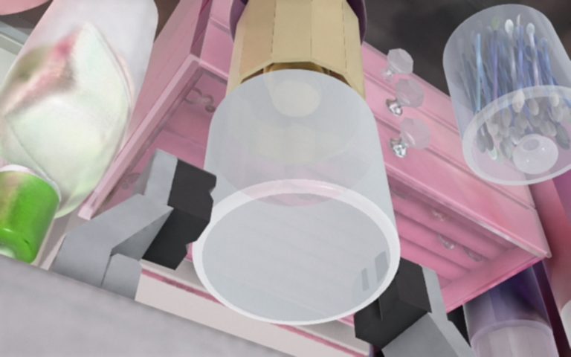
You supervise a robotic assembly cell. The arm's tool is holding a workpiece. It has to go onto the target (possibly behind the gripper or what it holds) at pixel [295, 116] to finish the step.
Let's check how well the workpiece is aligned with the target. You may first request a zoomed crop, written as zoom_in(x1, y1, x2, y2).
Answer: zoom_in(140, 0, 490, 350)
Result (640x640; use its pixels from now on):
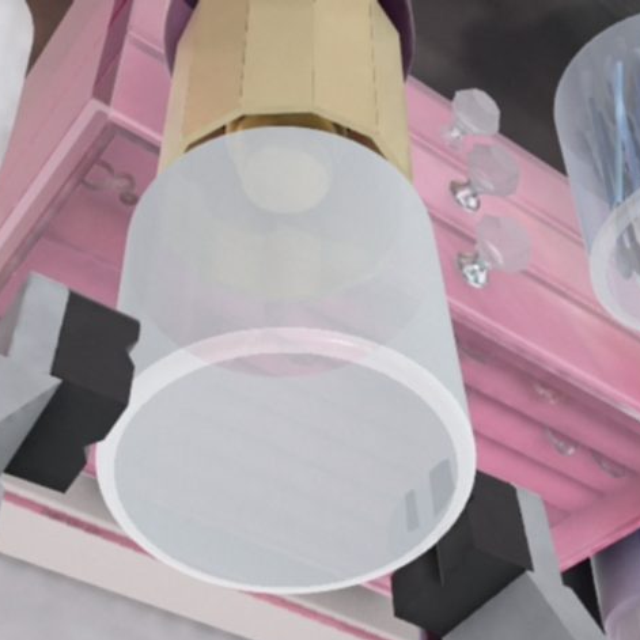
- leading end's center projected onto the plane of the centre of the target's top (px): (282, 213)
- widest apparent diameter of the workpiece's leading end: 308 px
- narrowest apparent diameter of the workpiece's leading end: 248 px
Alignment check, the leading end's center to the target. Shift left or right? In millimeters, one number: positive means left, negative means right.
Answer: -0.5
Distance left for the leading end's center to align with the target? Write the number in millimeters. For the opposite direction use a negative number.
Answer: -0.5
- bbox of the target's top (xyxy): [154, 104, 413, 302]
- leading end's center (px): (280, 262)
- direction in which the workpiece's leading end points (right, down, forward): [0.01, -0.64, 0.77]
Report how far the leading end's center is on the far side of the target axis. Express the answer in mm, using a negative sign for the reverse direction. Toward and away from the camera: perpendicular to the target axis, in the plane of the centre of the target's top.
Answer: +0.4
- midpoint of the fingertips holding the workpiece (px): (274, 412)
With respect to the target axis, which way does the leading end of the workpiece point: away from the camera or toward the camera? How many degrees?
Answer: away, 7°
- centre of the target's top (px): (285, 211)
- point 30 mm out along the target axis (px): (280, 345)
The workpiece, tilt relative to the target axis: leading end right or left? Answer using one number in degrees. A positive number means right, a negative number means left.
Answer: -1
